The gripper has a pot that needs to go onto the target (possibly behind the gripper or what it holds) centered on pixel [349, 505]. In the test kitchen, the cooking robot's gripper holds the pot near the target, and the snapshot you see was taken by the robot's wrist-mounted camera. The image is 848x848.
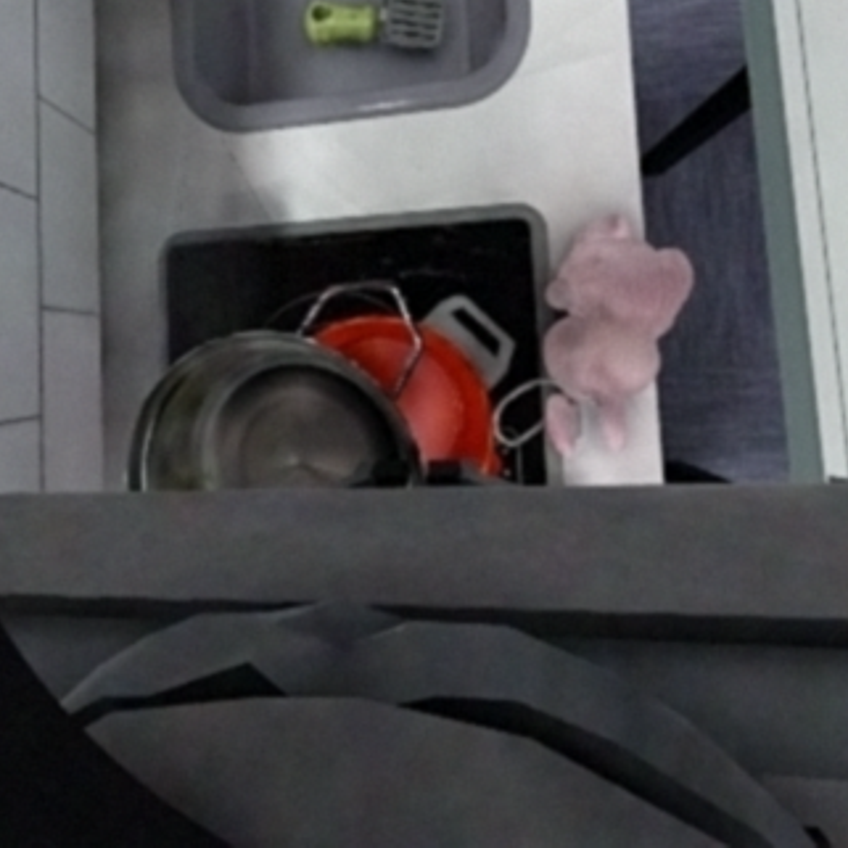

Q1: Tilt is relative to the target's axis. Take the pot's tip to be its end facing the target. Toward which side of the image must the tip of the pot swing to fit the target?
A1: Left
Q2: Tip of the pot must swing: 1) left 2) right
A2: 1
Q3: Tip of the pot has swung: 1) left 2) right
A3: 2
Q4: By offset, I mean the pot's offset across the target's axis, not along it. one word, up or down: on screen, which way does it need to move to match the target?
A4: down
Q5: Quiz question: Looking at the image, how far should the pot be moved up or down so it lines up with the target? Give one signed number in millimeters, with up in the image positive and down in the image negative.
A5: -31 mm
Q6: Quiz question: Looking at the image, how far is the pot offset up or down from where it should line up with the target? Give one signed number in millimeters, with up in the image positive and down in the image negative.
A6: +31 mm
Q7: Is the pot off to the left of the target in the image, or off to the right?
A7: It's off to the left.
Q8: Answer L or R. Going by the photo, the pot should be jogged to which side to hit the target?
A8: R
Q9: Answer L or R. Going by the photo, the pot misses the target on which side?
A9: L
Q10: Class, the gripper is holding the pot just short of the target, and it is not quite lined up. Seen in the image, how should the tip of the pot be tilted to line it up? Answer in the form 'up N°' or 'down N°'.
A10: down 5°
